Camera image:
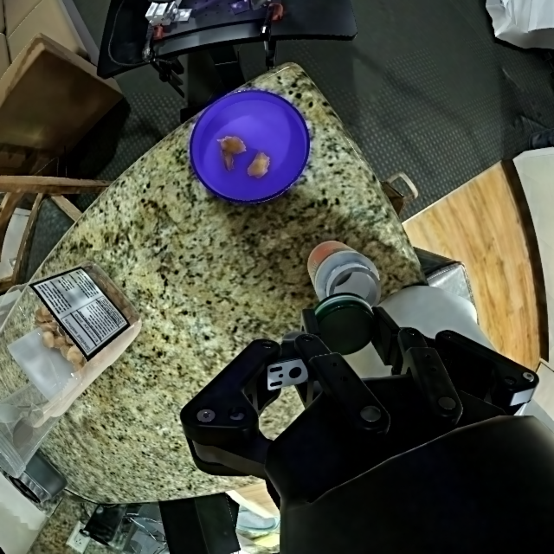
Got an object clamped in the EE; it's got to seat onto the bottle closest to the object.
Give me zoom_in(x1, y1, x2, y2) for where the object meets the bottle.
zoom_in(250, 220, 410, 380)
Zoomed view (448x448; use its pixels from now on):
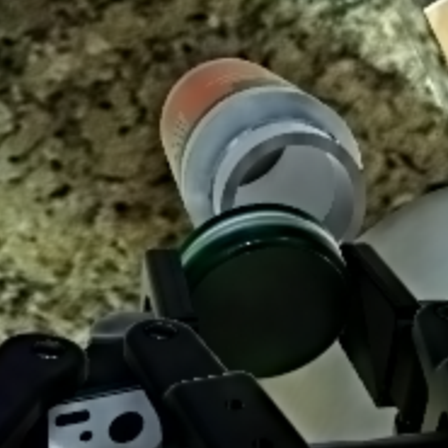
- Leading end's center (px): [255, 277]
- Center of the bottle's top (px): [295, 206]
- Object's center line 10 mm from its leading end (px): [262, 304]
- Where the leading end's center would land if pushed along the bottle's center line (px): [241, 249]

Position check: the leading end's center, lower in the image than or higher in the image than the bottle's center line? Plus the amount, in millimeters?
11 mm lower

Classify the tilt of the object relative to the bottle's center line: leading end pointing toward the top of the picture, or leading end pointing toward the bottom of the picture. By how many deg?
14° up

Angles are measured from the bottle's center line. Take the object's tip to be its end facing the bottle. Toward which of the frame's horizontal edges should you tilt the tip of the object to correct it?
Toward the bottom edge

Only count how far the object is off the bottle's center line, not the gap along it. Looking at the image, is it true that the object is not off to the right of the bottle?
Yes

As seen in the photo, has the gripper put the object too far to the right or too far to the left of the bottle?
It has put it too far to the left.
